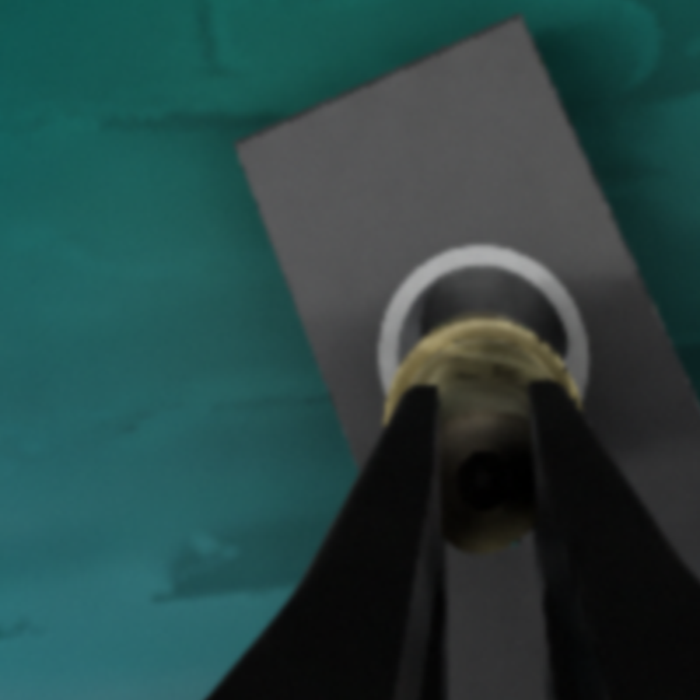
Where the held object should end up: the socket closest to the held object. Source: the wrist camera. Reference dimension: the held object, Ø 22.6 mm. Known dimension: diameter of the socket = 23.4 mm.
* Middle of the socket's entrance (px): [482, 355]
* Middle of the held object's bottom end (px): [482, 390]
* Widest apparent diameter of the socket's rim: 185 px
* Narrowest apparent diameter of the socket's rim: 171 px
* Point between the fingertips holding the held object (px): [485, 432]
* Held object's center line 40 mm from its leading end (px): [486, 476]
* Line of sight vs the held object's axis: 10.5°

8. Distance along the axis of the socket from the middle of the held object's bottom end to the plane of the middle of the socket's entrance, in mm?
Can't tell exactly when looking along the axis: about 0 to 4 mm. A side view would help.
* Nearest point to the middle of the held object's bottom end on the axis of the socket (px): [481, 358]
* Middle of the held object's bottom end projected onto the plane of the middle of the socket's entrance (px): [483, 387]

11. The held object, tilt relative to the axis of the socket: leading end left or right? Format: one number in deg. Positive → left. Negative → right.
5.0

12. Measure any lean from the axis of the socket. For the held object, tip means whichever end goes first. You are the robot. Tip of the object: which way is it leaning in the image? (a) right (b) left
b

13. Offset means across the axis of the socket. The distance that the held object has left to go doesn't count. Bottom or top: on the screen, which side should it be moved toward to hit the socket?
top

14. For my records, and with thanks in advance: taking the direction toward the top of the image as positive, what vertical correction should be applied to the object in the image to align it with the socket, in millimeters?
+4 mm
